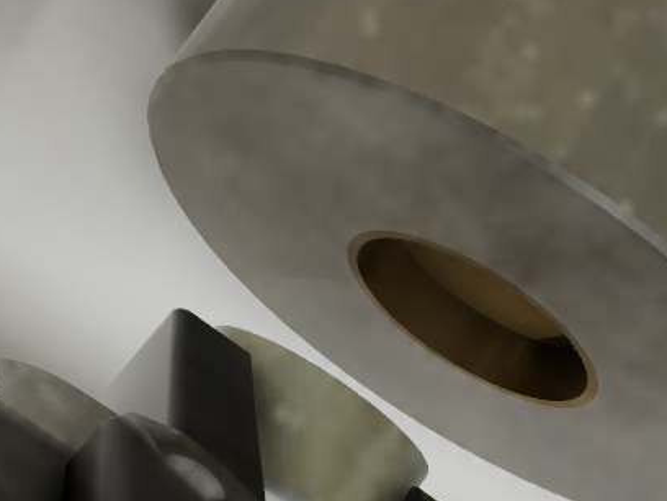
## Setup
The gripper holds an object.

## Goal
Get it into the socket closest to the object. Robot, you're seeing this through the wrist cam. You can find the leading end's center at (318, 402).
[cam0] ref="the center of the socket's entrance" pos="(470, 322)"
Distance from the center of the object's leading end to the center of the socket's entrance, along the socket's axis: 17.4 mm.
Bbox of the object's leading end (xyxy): [209, 324, 429, 477]
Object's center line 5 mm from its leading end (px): (285, 451)
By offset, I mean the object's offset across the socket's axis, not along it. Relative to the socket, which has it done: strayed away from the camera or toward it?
toward
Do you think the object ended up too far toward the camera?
Yes
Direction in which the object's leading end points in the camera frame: [0.53, -0.80, 0.30]
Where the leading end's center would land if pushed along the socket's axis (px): (424, 240)
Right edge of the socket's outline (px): (582, 394)
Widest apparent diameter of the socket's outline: 266 px
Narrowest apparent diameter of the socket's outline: 94 px
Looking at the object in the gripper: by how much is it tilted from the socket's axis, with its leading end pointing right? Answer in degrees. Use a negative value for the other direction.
+1
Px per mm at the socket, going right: 10.8
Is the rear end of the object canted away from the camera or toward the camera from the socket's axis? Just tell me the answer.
Away
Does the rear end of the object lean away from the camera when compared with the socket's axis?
Yes
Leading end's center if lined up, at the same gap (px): (372, 477)
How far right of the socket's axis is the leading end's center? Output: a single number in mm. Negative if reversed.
-7
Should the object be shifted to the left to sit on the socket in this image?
No
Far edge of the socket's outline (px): (444, 357)
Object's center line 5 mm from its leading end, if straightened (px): (286, 451)
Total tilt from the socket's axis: 3°
